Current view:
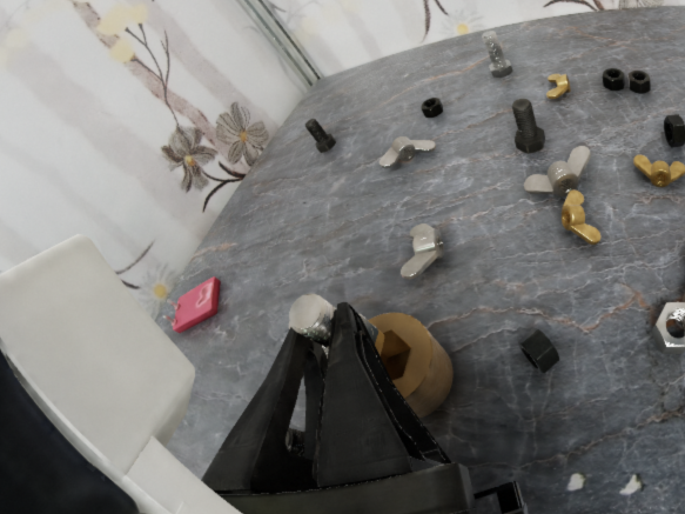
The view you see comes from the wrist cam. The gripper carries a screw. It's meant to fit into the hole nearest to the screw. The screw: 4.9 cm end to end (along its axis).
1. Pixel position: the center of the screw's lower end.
(359, 346)

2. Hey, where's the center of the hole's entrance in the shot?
(383, 357)

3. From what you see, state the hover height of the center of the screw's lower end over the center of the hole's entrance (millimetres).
16.6

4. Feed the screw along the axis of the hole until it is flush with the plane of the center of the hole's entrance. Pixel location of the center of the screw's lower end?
(374, 357)

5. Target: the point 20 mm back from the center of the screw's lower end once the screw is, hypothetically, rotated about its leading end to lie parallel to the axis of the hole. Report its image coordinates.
(337, 330)

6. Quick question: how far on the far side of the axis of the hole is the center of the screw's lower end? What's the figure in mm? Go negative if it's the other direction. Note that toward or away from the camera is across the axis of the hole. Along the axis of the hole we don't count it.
4.4

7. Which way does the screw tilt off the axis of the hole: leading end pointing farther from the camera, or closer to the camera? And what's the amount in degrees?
8 deg farther

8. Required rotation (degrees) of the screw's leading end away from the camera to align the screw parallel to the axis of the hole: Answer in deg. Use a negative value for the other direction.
-8

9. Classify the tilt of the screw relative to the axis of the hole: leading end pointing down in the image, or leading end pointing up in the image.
up

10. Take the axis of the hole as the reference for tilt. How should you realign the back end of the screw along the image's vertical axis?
Tilt it up
